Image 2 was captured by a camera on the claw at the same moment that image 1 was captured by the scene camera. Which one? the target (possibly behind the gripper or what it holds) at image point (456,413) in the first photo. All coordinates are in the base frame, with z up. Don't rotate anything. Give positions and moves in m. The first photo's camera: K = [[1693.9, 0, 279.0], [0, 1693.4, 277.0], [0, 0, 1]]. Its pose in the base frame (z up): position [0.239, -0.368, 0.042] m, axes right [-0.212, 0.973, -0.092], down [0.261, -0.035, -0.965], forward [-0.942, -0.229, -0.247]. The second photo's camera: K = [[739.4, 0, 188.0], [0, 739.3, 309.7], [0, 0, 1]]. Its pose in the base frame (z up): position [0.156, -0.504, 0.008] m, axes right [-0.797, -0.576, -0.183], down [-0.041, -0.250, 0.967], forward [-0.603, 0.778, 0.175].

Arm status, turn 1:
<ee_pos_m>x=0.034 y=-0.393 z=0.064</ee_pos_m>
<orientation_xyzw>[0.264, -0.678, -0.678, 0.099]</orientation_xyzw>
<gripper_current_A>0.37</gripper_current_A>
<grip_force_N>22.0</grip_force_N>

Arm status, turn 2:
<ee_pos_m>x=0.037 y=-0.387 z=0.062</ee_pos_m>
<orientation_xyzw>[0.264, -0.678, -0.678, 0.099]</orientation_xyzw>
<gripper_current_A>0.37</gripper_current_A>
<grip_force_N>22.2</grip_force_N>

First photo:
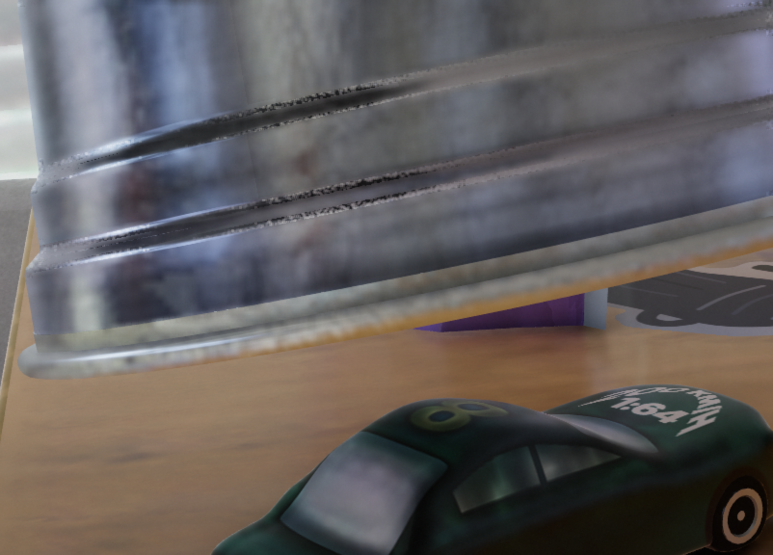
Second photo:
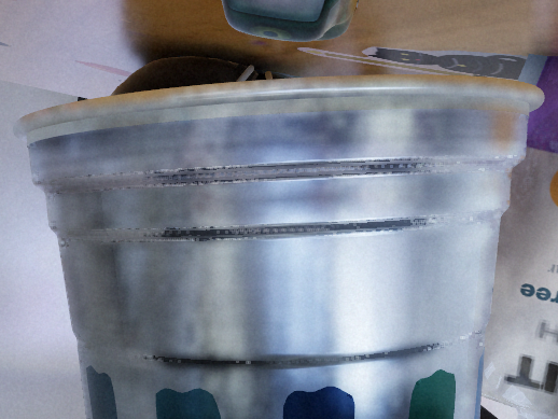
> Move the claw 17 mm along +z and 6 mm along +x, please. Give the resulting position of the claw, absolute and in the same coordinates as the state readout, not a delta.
x=0.043 y=-0.387 z=0.079

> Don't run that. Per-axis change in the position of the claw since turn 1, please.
x=0.003 y=0.006 z=-0.002

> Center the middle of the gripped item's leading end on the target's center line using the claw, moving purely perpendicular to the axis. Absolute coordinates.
x=0.040 y=-0.387 z=0.062
